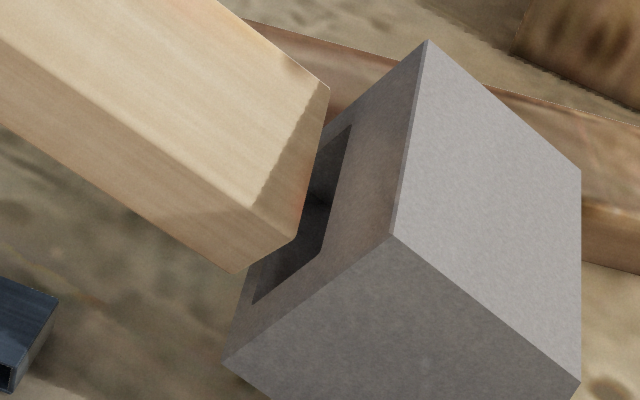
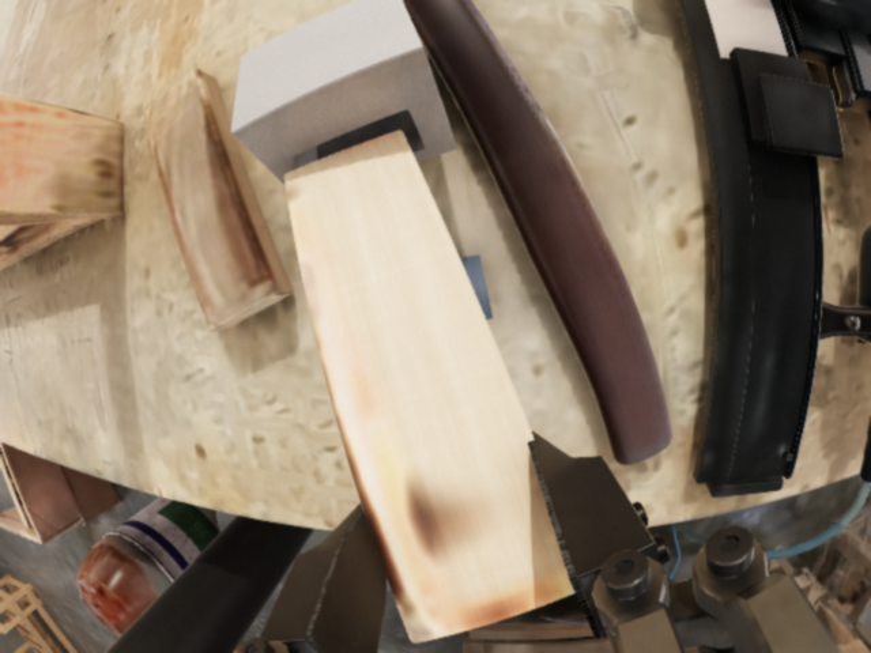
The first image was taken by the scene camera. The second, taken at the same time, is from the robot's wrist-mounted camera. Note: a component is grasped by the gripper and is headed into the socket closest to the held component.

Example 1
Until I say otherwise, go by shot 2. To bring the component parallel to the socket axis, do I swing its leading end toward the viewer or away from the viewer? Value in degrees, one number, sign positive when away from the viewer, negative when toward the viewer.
-4
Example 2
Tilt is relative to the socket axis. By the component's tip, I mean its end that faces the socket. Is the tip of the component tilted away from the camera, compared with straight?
Yes
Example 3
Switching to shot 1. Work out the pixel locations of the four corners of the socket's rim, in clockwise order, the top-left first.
(289, 175), (352, 122), (320, 253), (250, 307)
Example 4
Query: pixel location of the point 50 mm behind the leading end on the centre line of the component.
(112, 57)
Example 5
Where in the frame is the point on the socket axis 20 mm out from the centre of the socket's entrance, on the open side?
(237, 160)
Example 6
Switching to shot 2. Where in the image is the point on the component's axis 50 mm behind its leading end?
(382, 273)
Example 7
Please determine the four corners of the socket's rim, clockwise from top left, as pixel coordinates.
(291, 157), (408, 108), (425, 148), (320, 189)
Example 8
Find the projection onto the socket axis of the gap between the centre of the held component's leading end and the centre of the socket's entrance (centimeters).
0.66 cm
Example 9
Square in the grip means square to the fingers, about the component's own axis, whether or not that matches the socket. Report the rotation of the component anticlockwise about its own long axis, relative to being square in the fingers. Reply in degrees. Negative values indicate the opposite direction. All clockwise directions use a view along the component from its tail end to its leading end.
-9
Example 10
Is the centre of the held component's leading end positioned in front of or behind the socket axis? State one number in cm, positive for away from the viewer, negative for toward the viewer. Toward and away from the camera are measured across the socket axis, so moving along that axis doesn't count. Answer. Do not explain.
0.24
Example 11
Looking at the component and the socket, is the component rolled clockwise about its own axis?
Yes
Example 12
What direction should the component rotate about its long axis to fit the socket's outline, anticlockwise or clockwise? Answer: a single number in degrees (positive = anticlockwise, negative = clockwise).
8
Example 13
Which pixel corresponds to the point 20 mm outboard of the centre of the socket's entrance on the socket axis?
(367, 189)
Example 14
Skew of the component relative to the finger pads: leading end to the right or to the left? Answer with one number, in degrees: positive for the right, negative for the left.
1
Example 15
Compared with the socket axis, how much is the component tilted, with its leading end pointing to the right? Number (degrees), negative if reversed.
-5
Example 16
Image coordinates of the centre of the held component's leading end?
(349, 169)
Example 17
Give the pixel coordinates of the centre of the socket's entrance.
(360, 151)
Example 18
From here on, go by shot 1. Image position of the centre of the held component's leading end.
(284, 181)
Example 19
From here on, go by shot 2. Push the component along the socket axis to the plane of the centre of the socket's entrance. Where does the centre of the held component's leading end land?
(347, 157)
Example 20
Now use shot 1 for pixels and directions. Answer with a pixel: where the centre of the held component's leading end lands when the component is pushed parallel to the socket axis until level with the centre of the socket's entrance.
(305, 197)
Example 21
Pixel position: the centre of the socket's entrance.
(303, 211)
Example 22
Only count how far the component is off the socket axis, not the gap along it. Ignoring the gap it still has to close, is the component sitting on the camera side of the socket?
No
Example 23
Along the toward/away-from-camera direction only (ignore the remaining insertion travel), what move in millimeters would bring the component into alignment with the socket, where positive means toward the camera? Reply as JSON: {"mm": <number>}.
{"mm": 5.0}
